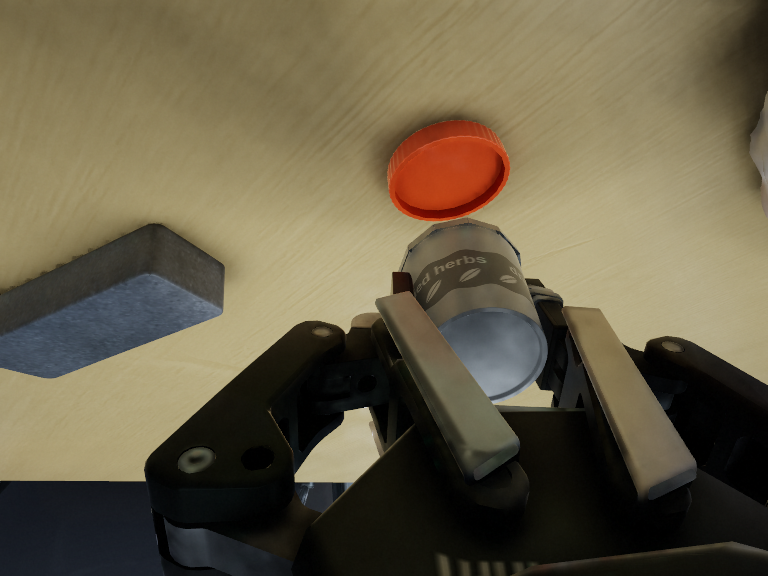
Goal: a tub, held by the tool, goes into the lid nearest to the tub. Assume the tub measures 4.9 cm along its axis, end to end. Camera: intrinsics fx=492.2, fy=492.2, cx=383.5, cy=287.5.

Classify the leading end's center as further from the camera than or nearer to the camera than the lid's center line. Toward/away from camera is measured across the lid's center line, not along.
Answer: nearer

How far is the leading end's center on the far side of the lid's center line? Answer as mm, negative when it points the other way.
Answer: -2.8

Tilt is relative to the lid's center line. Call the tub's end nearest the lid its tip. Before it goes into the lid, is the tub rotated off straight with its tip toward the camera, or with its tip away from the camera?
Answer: It's rotated with its tip away from the camera.

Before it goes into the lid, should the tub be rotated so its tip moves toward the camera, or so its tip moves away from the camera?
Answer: It should be rotated so its tip moves toward the camera.
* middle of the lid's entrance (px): x=449, y=183
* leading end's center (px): x=458, y=274
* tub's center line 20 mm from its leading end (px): x=467, y=303
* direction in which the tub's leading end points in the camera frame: [-0.02, -0.52, 0.85]
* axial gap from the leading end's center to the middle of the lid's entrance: 45.7 mm
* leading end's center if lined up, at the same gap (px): x=473, y=274
